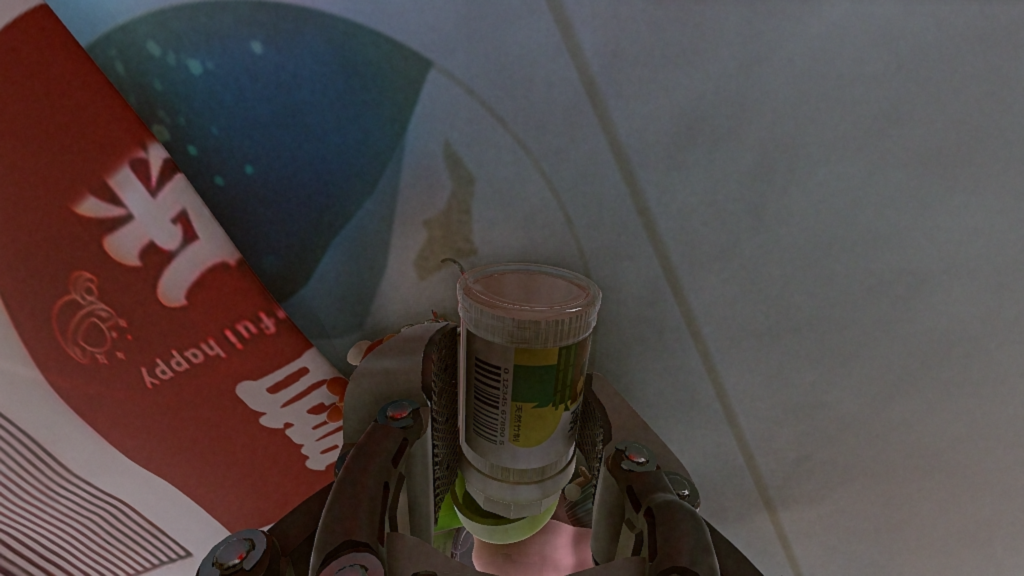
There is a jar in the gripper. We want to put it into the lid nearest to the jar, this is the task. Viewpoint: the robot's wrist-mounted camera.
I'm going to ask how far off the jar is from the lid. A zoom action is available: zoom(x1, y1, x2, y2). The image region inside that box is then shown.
zoom(300, 96, 780, 576)
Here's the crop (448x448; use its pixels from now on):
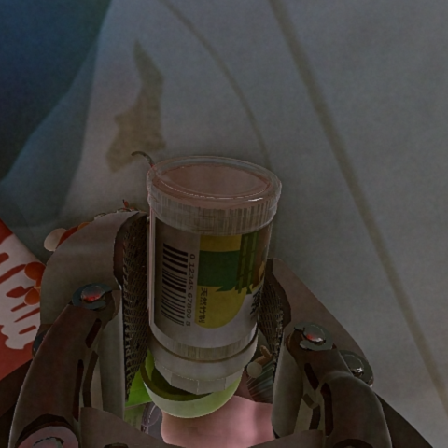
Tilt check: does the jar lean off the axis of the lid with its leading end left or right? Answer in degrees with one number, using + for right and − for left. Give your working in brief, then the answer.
Leading end at (199, 349)
50 mm back along its center line: (208, 240)
If it were straight, that would be at (174, 241)
The difference has a component of 33.4 px right
At about 2.9 px/mm, that's 33.4 / 2.9 = 11.5 mm
Its rear end leans asin(11.5 / 50) = 13° that way, so its leading end points left
=> -13
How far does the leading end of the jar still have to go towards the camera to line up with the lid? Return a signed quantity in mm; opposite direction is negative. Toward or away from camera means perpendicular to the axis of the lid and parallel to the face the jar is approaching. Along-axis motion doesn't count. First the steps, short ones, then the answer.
Leading end at (199, 349), lid at (190, 351)
Gap along the axis ≈ 6.6 mm
Pushed straight in, it lands at (202, 362)
Its miss has a component of 14.2 px closer to the camera
Scale that way ≈ 2.0 px/mm
Offset = 14.2 / 2.0 = 7.1 mm
=> -7.1
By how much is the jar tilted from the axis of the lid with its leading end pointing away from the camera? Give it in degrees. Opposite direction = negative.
3
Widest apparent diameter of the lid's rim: 93 px
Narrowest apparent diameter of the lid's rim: 74 px
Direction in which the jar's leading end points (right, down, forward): [-0.06, 0.93, 0.35]
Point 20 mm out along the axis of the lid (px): (180, 314)
